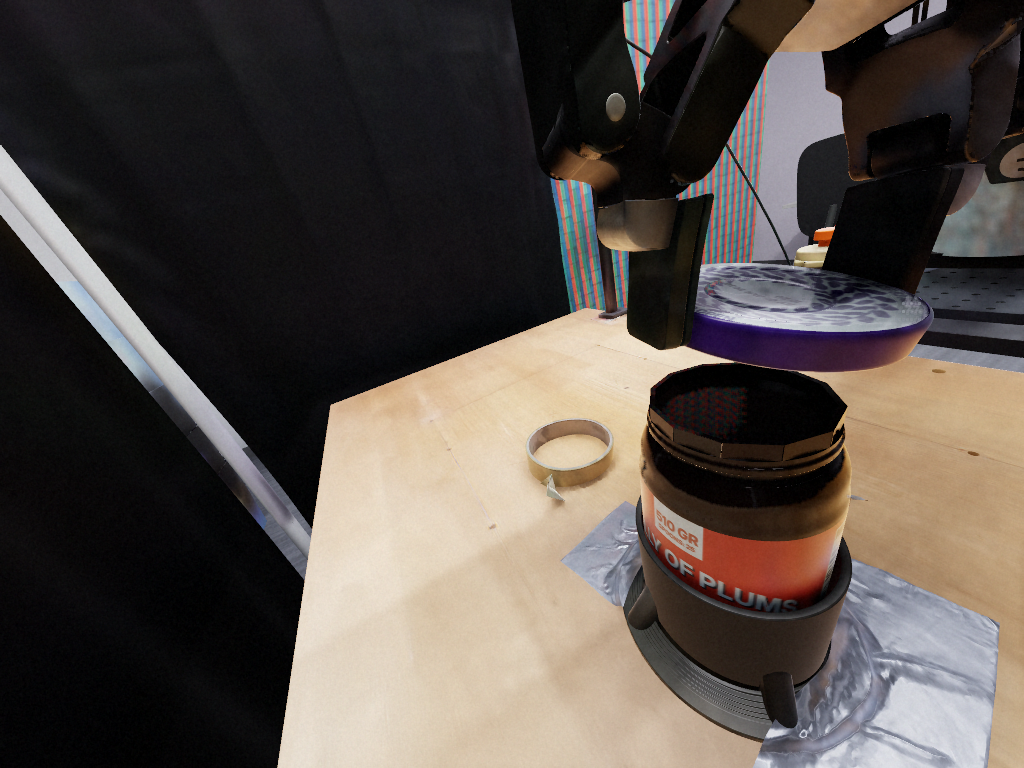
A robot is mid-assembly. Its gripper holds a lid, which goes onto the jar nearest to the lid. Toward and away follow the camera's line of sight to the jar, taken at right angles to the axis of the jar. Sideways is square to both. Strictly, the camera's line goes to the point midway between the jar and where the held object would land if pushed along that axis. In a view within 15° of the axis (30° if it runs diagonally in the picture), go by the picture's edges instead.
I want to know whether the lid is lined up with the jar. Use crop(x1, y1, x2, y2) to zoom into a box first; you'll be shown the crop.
crop(540, 170, 970, 600)
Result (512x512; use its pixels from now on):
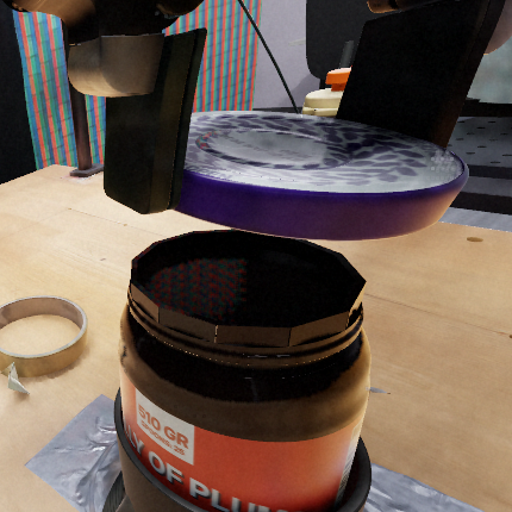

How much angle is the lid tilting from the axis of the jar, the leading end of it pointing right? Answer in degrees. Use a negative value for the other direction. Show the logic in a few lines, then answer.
Leading end at (256, 179)
10 mm back along its center line: (270, 141)
If it were straight, that would be at (259, 141)
The difference has a component of 10.5 px right
At about 5.06 px/mm, that's 10.5 / 5.06 = 2.1 mm
Its back end leans asin(2.1 / 10) = 12° that way, so its leading end points left
=> -12

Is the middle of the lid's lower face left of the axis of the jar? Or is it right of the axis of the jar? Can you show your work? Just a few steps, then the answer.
Leading end at (256, 179), jar at (231, 269)
Gap along the axis ≈ 31.3 mm
Pushed straight on, it lands at (247, 280)
Its miss has a component of 17.3 px right
Scale that way ≈ 4.01 px/mm
Offset = 17.3 / 4.01 = 4.3 mm
=> Right

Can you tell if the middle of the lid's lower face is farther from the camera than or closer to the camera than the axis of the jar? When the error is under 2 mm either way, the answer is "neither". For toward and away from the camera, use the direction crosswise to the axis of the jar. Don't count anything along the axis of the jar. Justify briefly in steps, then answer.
Leading end at (256, 179), jar at (231, 269)
Gap along the axis ≈ 31.3 mm
Pushed straight on, it lands at (247, 280)
Its miss has a component of 10.0 px closer to the camera
Scale that way ≈ 1.68 px/mm
Offset = 10.0 / 1.68 = 6.0 mm
=> Closer

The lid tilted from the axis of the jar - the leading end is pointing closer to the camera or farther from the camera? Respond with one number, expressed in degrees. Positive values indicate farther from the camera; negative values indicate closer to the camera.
0
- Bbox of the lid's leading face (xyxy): [123, 142, 441, 242]
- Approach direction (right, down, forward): [0.23, 0.88, 0.42]
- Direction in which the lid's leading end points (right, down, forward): [0.06, 0.84, 0.53]
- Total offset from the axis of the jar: 7.3 mm
